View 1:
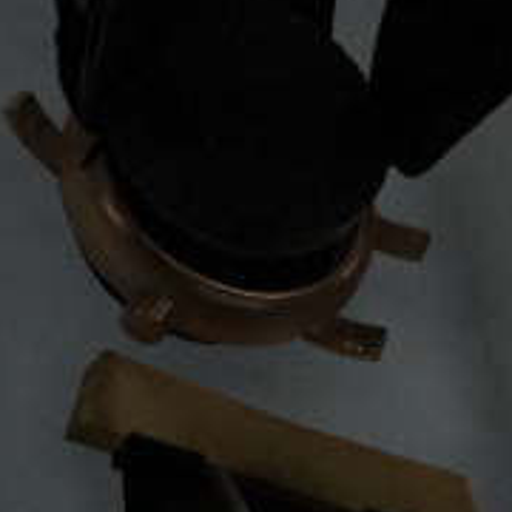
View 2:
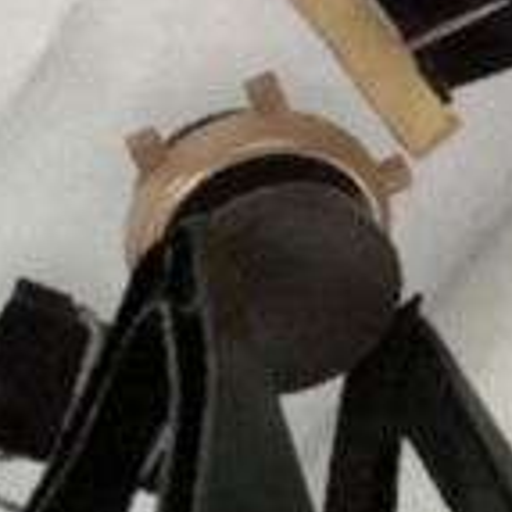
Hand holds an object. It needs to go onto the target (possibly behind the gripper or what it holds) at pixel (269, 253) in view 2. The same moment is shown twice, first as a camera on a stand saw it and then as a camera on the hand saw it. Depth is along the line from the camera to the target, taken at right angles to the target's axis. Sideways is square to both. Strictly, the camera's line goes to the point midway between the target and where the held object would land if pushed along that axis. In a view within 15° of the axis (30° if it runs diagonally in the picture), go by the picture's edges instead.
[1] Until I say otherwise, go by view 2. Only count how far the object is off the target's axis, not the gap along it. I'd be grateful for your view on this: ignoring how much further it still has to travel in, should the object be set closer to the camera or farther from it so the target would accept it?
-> closer
